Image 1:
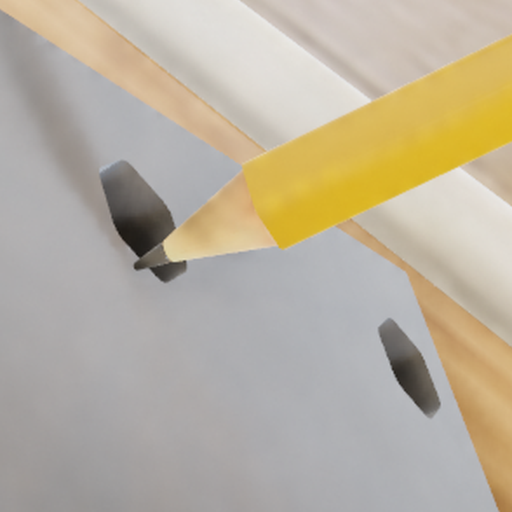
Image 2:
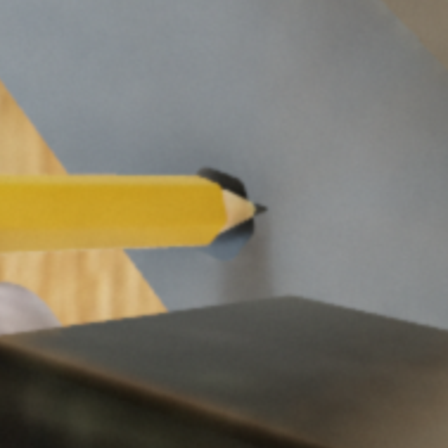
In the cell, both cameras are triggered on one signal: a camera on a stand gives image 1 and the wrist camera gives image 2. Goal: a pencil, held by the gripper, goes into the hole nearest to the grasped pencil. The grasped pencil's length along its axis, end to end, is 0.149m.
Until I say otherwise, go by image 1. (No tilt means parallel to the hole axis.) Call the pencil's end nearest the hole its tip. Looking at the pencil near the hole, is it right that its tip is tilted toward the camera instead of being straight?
Yes

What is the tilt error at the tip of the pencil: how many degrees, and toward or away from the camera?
4° toward the camera

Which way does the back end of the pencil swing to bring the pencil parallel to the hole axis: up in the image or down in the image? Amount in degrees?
up, 5 degrees

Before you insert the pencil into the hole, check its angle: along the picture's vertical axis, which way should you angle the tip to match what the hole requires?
Down

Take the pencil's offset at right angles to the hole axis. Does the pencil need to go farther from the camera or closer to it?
Farther from the camera, by 7.4 mm.

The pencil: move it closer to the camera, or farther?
Farther

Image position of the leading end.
[134, 267]

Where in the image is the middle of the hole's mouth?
[144, 220]

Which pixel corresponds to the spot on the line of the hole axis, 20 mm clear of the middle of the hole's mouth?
[345, 99]

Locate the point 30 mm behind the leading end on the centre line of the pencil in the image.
[477, 103]

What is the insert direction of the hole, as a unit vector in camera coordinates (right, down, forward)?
[-0.84, 0.51, 0.21]

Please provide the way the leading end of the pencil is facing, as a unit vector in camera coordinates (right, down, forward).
[-0.89, 0.44, 0.14]

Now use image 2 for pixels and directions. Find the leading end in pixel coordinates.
[265, 209]

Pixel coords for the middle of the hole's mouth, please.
[216, 214]

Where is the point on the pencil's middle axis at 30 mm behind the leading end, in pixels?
[87, 212]

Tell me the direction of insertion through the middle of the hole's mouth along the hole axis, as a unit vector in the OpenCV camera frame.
[0.68, -0.03, 0.73]

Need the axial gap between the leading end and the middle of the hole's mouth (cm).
0.03 cm

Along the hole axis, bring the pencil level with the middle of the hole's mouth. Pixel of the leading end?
[267, 208]

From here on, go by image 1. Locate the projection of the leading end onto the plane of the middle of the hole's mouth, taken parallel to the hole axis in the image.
[131, 269]

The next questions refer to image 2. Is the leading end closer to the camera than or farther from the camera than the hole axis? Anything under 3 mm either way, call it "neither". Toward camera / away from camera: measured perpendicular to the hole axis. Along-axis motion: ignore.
closer

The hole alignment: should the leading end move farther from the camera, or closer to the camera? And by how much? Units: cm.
farther, 0.79 cm
